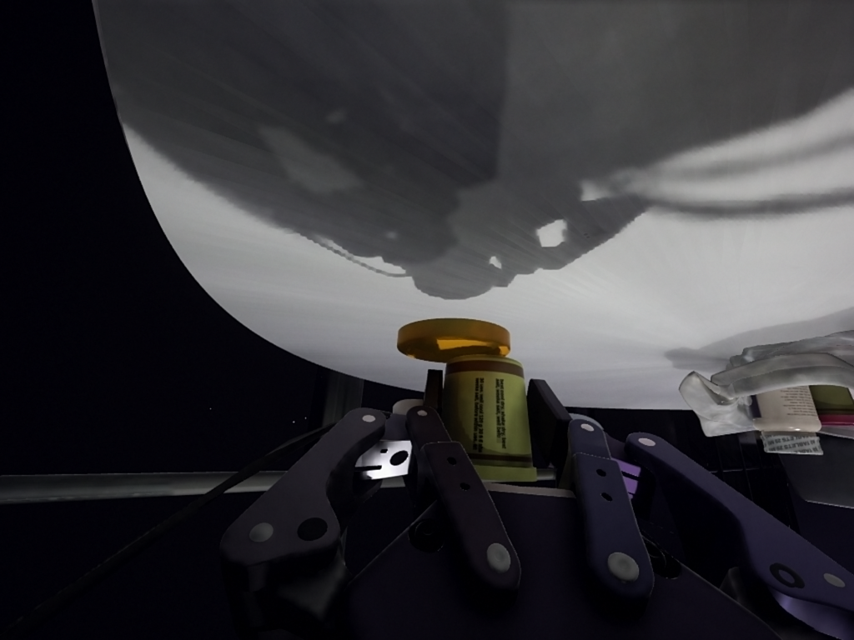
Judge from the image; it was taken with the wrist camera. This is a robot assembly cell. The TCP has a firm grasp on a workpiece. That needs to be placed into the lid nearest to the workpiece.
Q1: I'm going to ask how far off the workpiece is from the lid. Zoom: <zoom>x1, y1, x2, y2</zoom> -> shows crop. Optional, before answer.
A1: <zoom>380, 270, 640, 530</zoom>
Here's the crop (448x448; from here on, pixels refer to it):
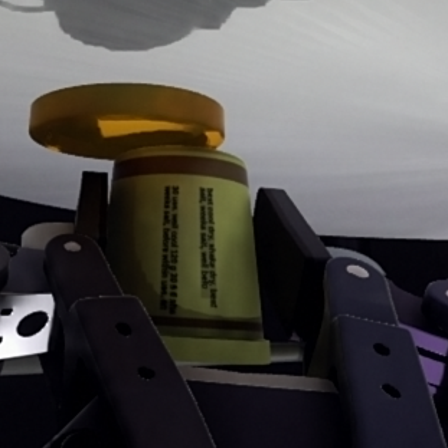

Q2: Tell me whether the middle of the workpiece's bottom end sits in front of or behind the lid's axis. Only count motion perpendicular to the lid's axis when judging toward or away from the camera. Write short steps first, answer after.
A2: Leading end at (179, 161), lid at (125, 141)
Gap along the axis ≈ 0.8 mm
Pushed straight in, it lands at (179, 158)
Its miss has a component of 16.3 px away from the viewer
Scale that way ≈ 0.84 px/mm
Offset = 16.3 / 0.84 = 19.4 mm
Answer: Behind

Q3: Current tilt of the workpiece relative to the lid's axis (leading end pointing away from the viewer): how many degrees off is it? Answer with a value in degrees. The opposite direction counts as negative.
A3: +2
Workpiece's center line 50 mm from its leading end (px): (177, 351)
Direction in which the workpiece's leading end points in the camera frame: [0.07, -0.93, 0.36]
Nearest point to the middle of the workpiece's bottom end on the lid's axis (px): (125, 144)
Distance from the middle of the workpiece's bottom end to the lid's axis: 24.3 mm
